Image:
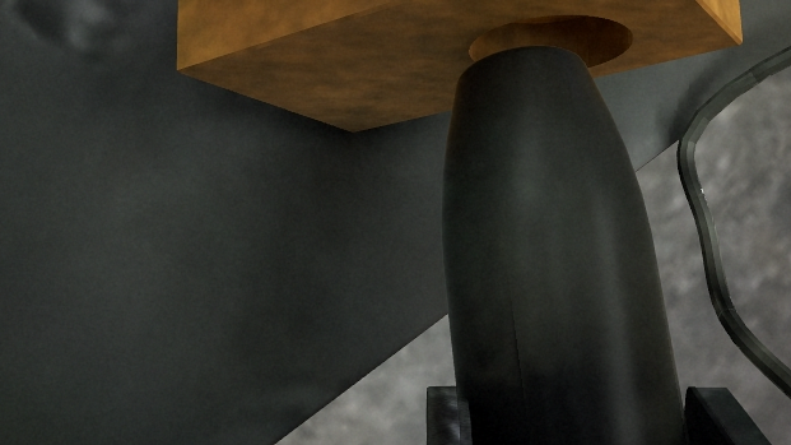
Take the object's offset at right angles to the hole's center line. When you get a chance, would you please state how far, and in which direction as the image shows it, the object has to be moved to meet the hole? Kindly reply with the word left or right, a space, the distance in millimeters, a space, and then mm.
right 6 mm
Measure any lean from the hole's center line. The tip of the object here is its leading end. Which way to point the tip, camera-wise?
Toward the camera.
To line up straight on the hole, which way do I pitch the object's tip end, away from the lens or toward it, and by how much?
Toward the lens, 4°
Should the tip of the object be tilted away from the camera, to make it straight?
No
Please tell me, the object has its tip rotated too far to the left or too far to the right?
Too far to the left.
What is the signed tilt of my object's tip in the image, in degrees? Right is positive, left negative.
-5°
